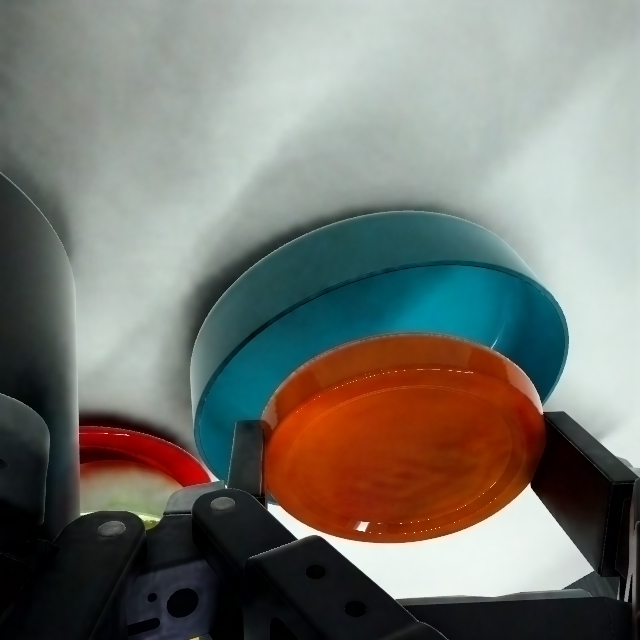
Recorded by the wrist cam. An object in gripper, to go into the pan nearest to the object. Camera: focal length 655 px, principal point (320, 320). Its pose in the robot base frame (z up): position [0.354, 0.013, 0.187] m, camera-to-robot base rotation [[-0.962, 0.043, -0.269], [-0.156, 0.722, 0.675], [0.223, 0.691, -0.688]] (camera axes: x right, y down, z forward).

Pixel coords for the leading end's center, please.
(396, 431)

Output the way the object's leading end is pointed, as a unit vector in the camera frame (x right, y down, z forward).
[-0.07, -0.66, 0.75]

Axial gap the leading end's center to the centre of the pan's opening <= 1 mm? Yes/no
No

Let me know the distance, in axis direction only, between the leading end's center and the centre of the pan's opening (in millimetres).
22.0

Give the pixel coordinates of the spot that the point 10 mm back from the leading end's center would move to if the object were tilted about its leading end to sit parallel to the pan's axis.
(408, 464)

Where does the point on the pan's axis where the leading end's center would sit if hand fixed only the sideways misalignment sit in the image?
(409, 468)

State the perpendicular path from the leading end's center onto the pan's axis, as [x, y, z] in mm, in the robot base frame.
[-8.7, 18.3, 0.0]

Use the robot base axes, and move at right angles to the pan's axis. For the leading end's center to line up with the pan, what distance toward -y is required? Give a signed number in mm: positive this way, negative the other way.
-18.3

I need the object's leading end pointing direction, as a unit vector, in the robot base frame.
[-0.16, 0.04, -0.99]

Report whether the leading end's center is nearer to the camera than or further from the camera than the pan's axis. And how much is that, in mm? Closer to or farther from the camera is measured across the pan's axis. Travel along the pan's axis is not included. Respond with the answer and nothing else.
20.3 mm nearer

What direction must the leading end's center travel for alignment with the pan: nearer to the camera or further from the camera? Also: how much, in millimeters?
20.3 mm further

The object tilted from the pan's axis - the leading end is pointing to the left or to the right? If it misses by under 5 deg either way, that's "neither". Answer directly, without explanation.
Right

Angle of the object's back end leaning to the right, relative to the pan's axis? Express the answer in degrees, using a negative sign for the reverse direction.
-7.4

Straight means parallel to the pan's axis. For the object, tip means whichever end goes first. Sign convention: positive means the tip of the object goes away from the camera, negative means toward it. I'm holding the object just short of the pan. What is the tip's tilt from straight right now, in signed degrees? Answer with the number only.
6.1

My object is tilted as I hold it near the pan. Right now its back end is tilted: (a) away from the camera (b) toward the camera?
b
